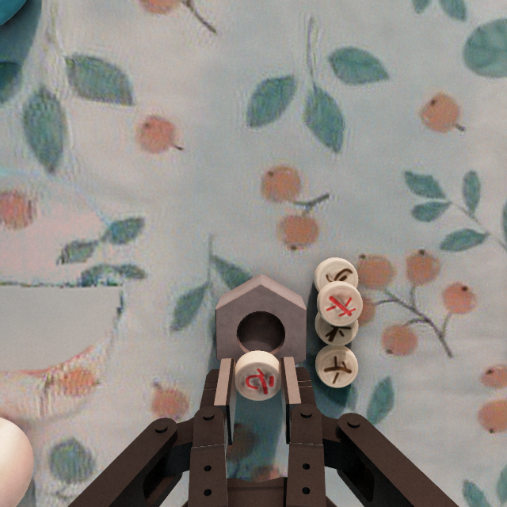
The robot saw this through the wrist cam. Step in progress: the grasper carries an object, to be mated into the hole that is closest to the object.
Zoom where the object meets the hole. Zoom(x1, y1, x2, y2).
zoom(140, 270, 340, 470)
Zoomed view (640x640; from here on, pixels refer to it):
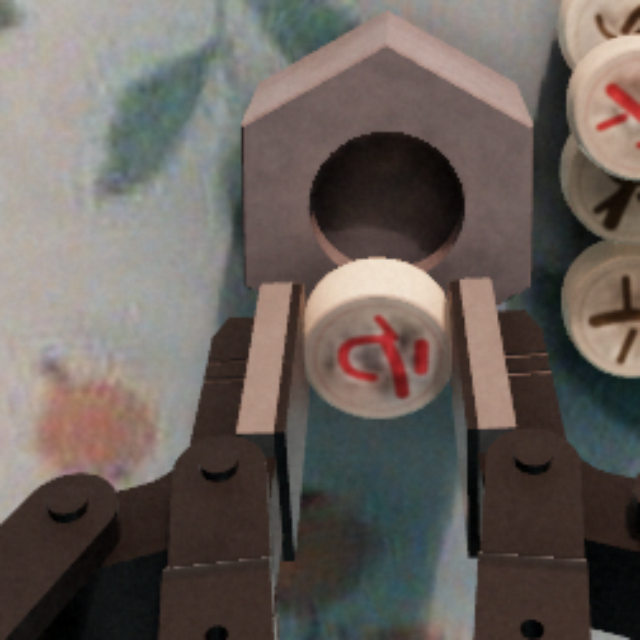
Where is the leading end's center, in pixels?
[378, 319]
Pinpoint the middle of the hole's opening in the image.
[386, 207]
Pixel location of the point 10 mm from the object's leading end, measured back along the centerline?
[377, 358]
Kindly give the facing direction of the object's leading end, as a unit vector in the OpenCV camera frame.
[0.01, -0.34, 0.94]
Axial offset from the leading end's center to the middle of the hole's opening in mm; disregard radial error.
5.1 mm
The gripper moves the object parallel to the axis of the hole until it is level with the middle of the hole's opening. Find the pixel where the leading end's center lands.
[378, 306]
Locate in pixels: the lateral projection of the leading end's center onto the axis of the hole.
[386, 217]
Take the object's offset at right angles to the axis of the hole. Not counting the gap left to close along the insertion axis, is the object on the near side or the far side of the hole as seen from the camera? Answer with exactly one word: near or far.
far
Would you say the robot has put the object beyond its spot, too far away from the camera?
Yes
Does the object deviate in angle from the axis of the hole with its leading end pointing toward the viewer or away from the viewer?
toward
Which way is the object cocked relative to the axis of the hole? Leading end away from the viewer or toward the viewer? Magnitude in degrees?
toward, 12.2°
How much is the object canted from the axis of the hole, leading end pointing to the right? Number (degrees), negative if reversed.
-0.8
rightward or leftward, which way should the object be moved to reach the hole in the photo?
rightward
